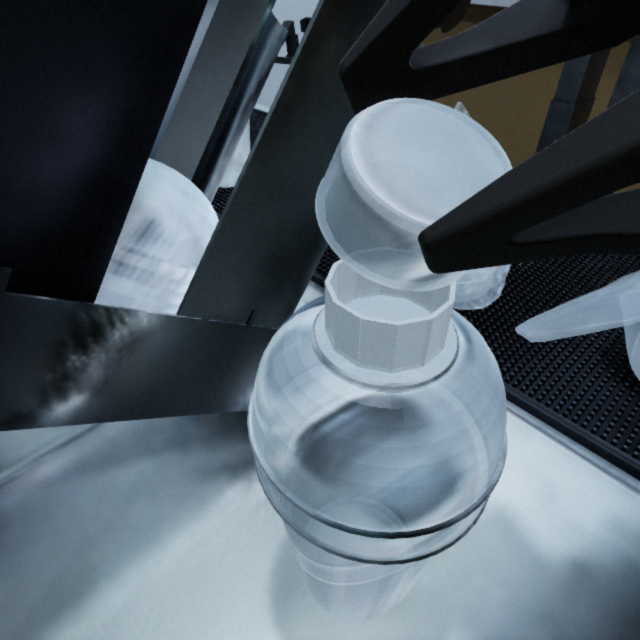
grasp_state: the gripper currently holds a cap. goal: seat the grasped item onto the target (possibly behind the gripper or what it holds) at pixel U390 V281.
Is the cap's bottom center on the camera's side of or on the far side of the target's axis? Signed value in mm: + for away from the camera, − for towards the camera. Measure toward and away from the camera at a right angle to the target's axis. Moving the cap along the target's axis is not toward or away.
-0.3

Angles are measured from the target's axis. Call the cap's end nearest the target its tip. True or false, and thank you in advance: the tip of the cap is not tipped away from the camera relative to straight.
False

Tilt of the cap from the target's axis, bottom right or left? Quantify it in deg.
left, 16°

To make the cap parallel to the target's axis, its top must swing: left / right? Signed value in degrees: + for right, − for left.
-16

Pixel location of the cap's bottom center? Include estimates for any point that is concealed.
(398, 217)

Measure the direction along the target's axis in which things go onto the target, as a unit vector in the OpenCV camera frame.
[0.01, 0.76, 0.66]

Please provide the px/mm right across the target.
3.6

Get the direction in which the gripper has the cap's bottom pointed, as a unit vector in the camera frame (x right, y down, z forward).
[-0.19, 0.45, 0.87]

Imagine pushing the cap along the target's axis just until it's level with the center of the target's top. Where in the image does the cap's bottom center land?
(391, 282)

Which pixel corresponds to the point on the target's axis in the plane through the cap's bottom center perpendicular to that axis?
(397, 216)

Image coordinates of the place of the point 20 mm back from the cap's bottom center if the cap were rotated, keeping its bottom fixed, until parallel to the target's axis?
(407, 134)
